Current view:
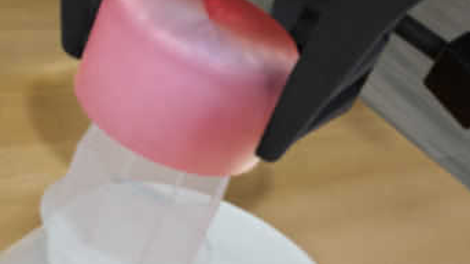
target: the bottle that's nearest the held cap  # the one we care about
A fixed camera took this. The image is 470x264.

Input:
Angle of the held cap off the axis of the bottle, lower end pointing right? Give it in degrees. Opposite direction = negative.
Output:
-1

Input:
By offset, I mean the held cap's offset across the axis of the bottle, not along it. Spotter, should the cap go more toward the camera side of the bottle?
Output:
No

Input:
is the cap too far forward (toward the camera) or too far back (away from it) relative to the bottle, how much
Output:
too far forward, 4.6 mm
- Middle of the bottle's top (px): (155, 160)
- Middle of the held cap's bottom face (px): (169, 112)
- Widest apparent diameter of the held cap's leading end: 202 px
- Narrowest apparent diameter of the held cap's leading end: 95 px
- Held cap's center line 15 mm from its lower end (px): (205, 31)
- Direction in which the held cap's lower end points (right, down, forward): [-0.35, 0.78, 0.52]
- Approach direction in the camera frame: [-0.34, 0.78, 0.52]
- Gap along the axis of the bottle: 1.17 cm
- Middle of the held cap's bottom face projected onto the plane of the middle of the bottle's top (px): (145, 171)
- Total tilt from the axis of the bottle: 1°
